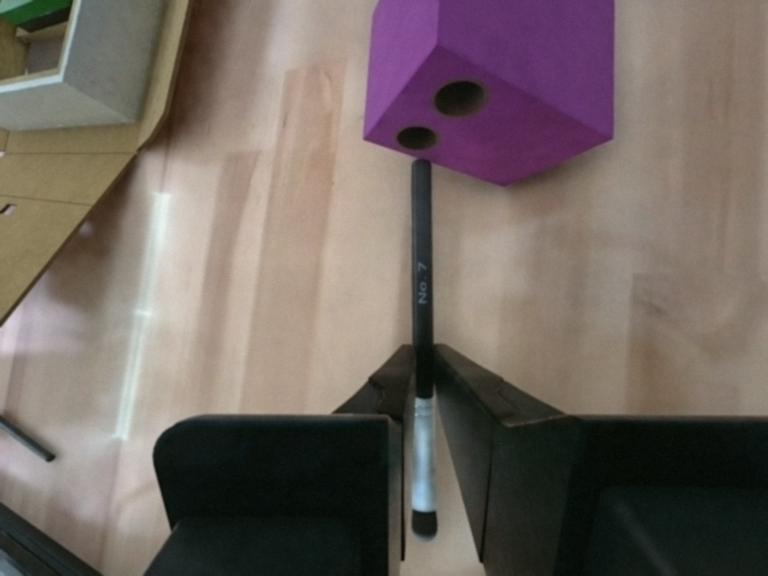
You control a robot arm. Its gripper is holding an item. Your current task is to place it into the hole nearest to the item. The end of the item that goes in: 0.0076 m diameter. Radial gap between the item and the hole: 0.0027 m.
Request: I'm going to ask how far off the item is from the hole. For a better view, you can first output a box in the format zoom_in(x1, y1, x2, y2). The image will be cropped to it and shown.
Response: zoom_in(330, 110, 490, 270)
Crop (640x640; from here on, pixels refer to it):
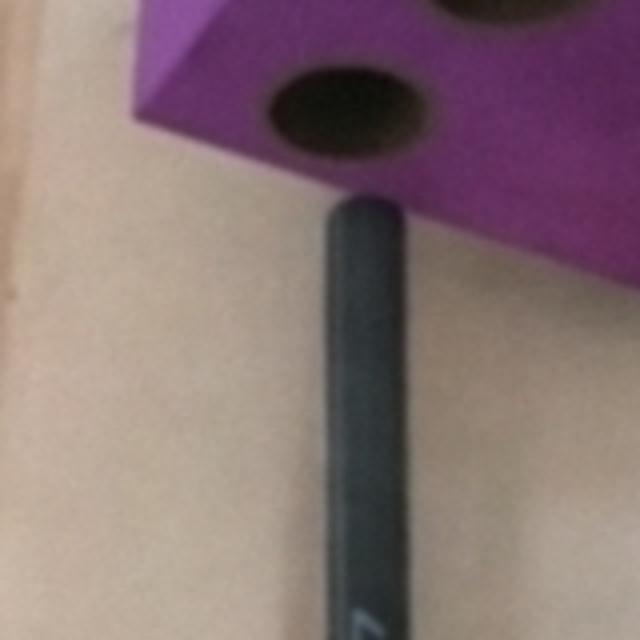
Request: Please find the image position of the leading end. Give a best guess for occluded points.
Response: (364, 196)
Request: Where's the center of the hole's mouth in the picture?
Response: (347, 115)
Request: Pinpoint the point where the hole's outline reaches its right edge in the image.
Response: (427, 117)
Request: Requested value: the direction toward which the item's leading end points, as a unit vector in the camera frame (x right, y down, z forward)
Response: [-0.02, -1.00, -0.07]
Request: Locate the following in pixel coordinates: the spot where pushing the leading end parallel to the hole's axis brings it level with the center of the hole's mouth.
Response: (367, 135)
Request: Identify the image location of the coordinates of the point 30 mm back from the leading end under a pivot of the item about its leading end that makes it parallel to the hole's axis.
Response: (342, 548)
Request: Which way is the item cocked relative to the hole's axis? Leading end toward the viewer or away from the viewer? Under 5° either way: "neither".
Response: Toward
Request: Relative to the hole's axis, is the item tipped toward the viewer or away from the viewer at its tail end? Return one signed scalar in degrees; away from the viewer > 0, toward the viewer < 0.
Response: +9.0
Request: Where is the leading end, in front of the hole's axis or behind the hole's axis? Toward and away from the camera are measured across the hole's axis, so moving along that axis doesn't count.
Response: Behind
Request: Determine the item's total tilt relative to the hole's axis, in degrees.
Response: 10.0°
